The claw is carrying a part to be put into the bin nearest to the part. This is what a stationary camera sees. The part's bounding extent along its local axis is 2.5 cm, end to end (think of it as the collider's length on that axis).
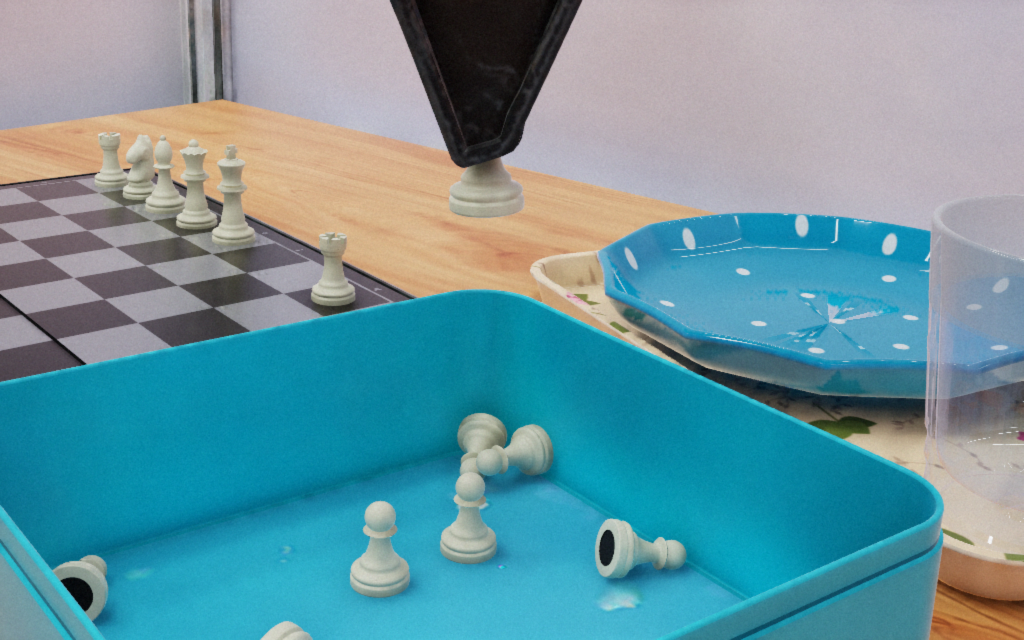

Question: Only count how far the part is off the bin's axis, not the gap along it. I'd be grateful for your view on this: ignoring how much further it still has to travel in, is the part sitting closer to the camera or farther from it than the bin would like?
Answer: closer

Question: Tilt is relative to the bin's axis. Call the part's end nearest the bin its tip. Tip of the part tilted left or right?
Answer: Right

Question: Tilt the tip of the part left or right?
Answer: Left

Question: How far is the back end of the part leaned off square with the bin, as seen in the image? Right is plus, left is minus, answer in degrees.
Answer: -3.4°

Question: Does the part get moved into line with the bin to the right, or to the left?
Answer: left

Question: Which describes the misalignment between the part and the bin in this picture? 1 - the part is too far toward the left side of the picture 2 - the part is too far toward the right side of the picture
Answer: 2
